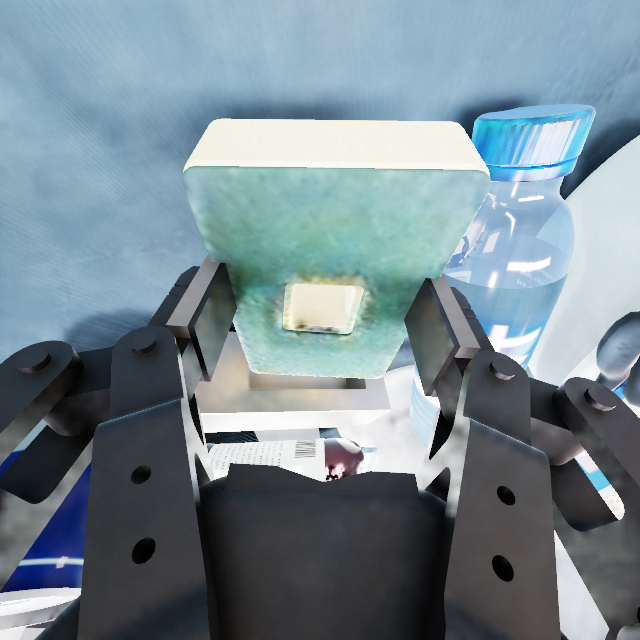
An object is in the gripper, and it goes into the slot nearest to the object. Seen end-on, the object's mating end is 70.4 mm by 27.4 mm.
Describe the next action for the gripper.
Swing the object's back end 16° right, pivoting on its leading end. Roll it 9° counterclockwise, as seen from its back end. Shift the object 0.5 mm toward the bottom of the picture. Then slide it straight in.
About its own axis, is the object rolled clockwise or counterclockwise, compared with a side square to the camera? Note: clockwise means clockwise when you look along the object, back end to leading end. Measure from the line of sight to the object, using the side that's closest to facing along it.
counterclockwise
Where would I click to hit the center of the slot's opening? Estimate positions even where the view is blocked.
(309, 366)
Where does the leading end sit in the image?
(317, 354)
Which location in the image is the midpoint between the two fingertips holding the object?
(324, 285)
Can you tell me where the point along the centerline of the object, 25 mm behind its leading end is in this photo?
(319, 329)
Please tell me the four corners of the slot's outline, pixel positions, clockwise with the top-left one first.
(248, 341), (358, 348), (366, 389), (247, 388)
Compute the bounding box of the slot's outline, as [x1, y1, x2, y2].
[247, 341, 366, 389]
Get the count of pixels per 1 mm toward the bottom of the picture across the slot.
1.5
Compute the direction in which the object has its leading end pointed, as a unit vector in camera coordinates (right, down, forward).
[-0.05, 0.58, 0.81]
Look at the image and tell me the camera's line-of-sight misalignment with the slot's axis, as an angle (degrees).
30
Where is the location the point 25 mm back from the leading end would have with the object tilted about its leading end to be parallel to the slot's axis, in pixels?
(333, 331)
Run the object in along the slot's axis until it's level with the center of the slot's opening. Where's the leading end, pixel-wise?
(309, 365)
